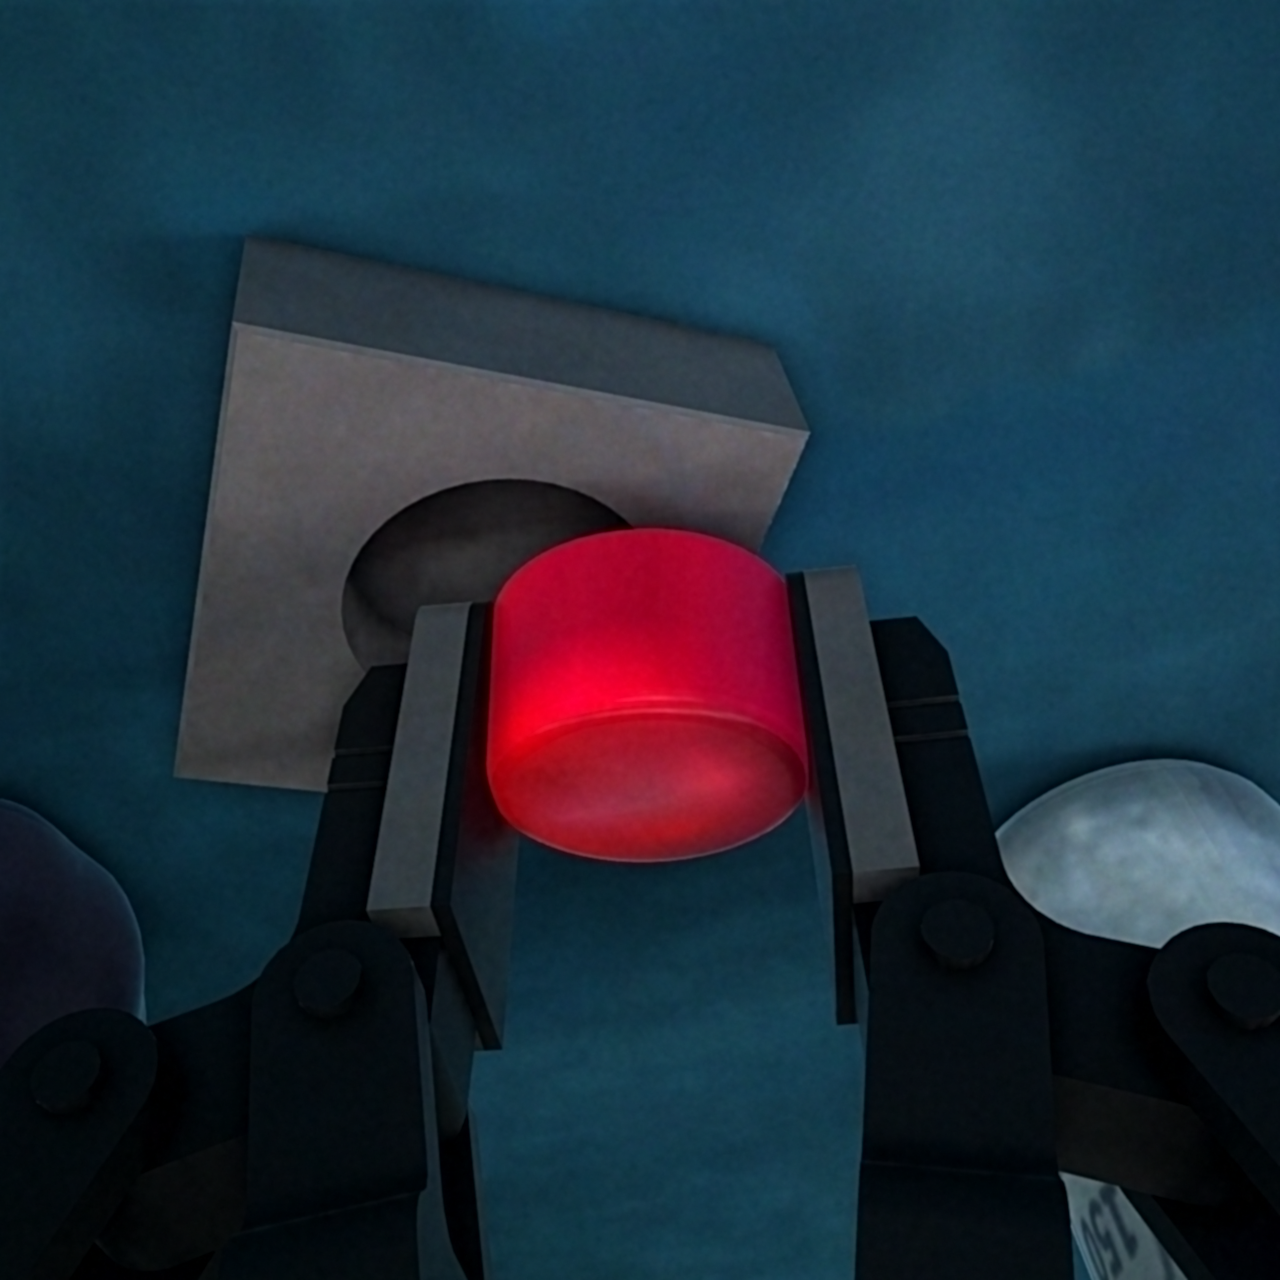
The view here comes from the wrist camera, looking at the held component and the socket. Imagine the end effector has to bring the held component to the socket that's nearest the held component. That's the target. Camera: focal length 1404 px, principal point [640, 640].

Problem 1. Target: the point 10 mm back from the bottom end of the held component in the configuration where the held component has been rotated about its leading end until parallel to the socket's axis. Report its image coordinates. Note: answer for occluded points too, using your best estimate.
[659, 694]
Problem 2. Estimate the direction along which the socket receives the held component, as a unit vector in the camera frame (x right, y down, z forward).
[-0.14, -0.65, 0.75]
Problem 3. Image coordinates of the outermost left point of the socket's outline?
[345, 637]
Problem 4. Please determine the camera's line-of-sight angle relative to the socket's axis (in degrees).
40
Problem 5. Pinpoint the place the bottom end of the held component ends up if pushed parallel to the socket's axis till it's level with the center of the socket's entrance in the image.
[637, 597]
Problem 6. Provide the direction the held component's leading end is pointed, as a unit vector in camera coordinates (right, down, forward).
[-0.02, -0.82, 0.58]
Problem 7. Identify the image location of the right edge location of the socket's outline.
[660, 585]
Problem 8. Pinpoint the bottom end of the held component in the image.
[644, 625]
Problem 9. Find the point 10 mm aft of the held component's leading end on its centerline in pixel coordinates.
[646, 711]
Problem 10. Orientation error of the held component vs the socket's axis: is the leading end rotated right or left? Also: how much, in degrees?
8° right
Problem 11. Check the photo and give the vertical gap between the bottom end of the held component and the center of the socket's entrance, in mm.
5
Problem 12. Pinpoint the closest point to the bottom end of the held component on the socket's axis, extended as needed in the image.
[506, 640]
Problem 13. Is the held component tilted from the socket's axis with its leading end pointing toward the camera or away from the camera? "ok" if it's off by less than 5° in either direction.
Toward
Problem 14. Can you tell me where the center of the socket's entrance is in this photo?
[503, 611]
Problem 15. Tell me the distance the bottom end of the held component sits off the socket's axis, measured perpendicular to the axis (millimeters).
14
